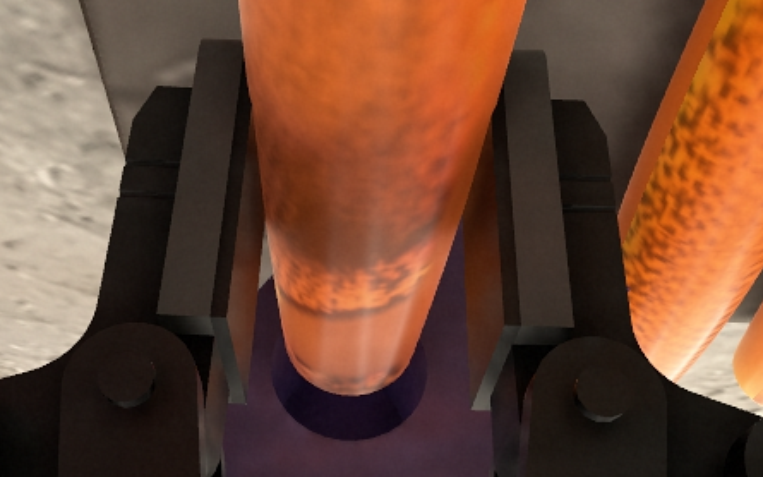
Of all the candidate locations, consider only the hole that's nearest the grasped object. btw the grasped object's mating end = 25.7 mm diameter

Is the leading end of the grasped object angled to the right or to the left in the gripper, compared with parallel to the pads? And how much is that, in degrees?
Left, 1 degree
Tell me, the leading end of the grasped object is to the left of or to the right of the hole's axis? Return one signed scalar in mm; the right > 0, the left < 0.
-0.6
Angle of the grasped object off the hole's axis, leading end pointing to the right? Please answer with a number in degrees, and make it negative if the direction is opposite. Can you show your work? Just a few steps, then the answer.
Leading end at (349, 339)
50 mm back along its center line: (365, 160)
If it were straight, that would be at (372, 160)
The difference has a component of 7.0 px to the left
At about 8.03 px/mm, that's 7.0 / 8.03 = 0.9 mm
Its rear end leans asin(0.9 / 50) = 1° that way, so its leading end points to the right
Answer: 1
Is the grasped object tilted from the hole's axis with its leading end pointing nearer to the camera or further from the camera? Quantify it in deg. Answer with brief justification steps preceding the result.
Leading end at (349, 339)
50 mm back along its center line: (365, 160)
If it were straight, that would be at (372, 160)
The difference has a component of 1.8 px nearer to the camera
At about 6.43 px/mm, that's 1.8 / 6.43 = 0.3 mm
Its rear end leans asin(0.3 / 50) = 0° that way
Answer: 0 degrees
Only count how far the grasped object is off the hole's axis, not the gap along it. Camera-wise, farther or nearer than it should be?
Farther
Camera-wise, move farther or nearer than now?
Nearer
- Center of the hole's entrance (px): (349, 366)
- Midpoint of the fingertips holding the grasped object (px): (368, 139)
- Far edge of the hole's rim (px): (358, 298)
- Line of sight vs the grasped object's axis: 26 degrees
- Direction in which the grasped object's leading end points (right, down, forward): [-0.04, 0.45, 0.89]
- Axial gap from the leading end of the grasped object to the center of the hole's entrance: 2.4 mm
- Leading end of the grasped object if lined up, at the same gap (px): (350, 360)
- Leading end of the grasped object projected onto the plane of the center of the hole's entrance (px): (349, 345)
